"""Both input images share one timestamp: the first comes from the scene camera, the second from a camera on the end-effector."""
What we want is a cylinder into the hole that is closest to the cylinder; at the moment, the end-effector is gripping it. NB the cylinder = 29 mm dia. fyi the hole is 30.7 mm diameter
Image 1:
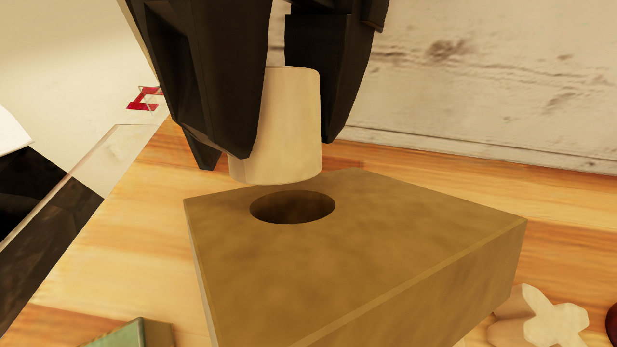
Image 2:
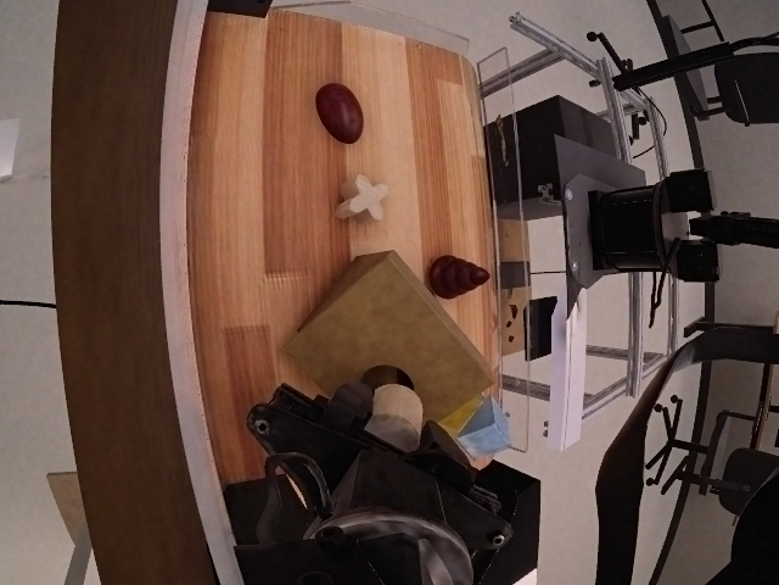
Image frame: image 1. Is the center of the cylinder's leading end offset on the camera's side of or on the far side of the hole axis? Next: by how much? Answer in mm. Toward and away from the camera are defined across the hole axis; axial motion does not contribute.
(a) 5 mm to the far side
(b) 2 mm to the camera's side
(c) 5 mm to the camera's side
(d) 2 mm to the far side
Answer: c

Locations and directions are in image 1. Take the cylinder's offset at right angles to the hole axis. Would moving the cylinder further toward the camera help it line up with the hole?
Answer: No

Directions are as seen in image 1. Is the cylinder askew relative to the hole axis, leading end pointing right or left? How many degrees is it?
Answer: 1° right

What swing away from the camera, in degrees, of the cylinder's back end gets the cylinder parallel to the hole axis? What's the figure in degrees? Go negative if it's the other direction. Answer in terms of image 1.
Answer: 0
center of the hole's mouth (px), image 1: (292, 204)
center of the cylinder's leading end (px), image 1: (276, 172)
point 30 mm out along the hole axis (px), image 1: (288, 119)
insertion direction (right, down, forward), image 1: [0.03, 0.96, 0.27]
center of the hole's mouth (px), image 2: (385, 390)
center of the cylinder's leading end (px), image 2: (394, 408)
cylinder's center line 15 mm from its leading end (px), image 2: (390, 423)
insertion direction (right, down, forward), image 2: [0.12, -0.20, 0.97]
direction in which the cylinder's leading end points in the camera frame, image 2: [0.12, -0.21, 0.97]
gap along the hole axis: 14 mm
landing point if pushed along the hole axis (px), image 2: (397, 396)
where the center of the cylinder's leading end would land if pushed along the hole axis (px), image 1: (279, 210)

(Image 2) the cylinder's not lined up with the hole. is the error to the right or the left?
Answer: to the right

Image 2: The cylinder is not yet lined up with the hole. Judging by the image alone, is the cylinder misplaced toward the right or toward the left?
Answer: Toward the right
